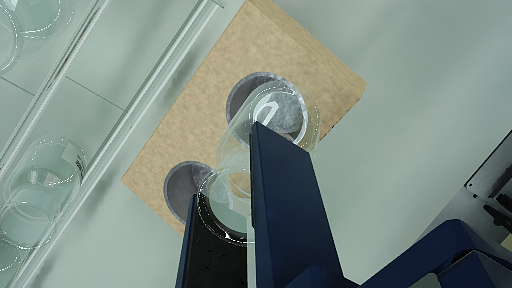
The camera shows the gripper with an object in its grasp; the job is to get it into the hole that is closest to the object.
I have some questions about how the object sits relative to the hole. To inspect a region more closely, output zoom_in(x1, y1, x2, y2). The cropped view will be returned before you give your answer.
zoom_in(150, 8, 430, 288)
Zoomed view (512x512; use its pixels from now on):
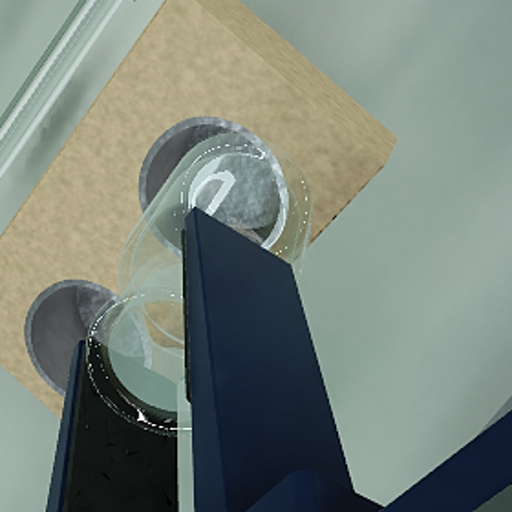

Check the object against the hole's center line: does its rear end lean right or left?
right

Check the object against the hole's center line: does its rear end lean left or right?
right

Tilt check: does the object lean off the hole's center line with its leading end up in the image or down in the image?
up

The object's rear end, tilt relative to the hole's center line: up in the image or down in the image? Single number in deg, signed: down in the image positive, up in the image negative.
7

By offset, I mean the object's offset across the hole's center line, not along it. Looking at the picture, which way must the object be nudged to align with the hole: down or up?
Down

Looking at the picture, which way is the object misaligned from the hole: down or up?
Up

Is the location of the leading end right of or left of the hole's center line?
right

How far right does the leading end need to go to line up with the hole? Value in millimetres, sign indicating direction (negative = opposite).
-13.3
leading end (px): (240, 201)
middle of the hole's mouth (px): (210, 195)
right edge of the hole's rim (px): (280, 201)
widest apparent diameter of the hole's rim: 141 px
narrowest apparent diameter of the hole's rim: 128 px
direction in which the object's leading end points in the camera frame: [0.22, -0.43, 0.88]
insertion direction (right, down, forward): [0.32, -0.31, 0.90]
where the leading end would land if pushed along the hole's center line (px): (251, 190)
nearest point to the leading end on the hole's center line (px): (197, 206)
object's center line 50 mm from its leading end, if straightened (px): (185, 254)
